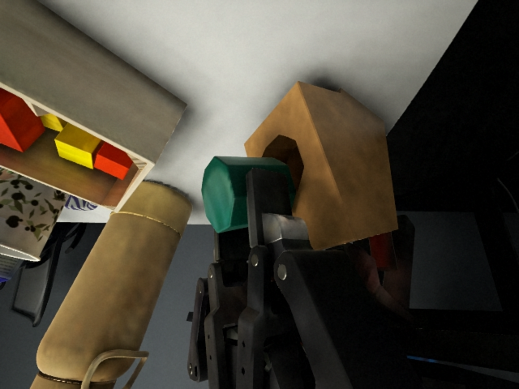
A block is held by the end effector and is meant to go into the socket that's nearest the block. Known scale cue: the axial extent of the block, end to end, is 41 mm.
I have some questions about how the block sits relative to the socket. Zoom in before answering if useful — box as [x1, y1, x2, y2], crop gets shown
[170, 90, 380, 300]
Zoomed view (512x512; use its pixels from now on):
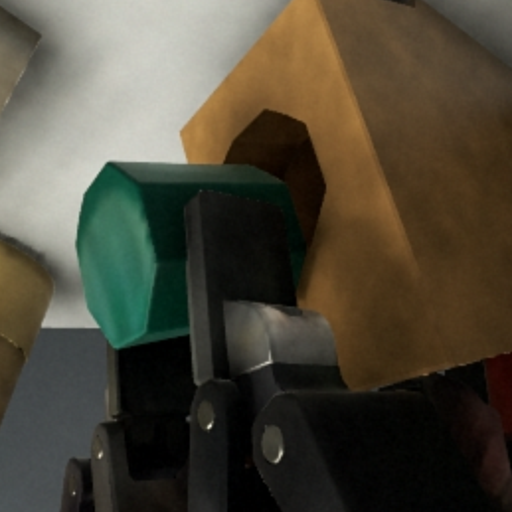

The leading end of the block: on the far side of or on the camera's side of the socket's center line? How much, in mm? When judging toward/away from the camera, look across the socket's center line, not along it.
far side, 1.1 mm

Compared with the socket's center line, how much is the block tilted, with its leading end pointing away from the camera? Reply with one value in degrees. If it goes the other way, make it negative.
0.4

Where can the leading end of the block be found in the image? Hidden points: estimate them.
(253, 245)

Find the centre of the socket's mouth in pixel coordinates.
(265, 191)

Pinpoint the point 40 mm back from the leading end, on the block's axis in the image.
(110, 255)

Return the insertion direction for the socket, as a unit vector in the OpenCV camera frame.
[0.83, -0.05, 0.56]

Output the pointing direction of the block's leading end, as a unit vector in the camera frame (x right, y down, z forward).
[0.82, -0.06, 0.57]

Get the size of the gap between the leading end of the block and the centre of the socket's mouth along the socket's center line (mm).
3.3 mm

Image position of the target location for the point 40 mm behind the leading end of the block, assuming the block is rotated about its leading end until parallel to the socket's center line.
(110, 253)

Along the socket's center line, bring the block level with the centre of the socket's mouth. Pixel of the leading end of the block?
(263, 245)

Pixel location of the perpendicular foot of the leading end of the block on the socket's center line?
(255, 191)
